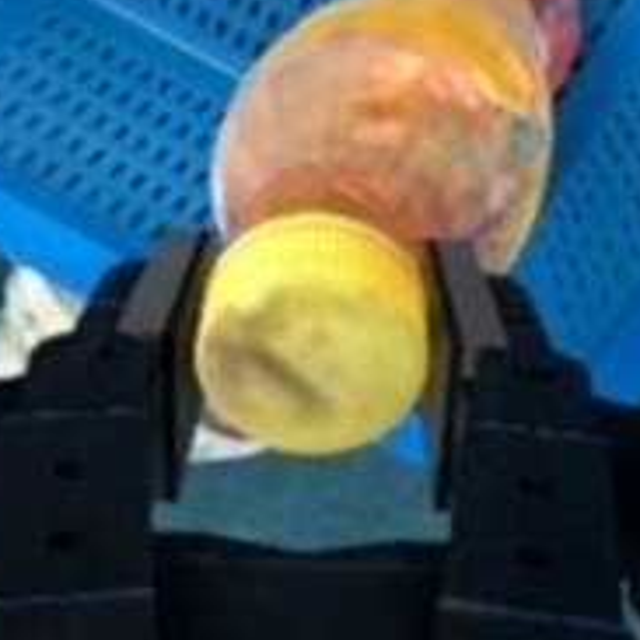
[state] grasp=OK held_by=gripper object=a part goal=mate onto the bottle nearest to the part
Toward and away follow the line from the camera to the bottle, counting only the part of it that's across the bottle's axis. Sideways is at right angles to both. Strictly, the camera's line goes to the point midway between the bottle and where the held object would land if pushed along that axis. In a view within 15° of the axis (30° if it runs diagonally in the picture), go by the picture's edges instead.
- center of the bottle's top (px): (312, 281)
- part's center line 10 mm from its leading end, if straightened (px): (297, 343)
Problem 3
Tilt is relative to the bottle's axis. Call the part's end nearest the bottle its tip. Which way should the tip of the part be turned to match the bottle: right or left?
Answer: Right
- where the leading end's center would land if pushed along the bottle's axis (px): (347, 249)
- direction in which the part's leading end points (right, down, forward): [0.00, -0.52, 0.85]
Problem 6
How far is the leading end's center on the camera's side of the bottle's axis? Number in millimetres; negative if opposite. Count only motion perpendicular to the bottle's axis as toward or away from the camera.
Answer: 8
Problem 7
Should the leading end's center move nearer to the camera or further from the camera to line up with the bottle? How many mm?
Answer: further, 8 mm
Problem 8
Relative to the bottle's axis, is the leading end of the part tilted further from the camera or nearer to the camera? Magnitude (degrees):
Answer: nearer, 1°
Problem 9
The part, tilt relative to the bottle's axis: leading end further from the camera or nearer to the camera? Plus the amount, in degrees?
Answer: nearer, 1°
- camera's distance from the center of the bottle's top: 17.5 cm
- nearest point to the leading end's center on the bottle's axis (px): (277, 344)
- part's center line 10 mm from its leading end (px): (313, 352)
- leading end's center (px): (315, 310)
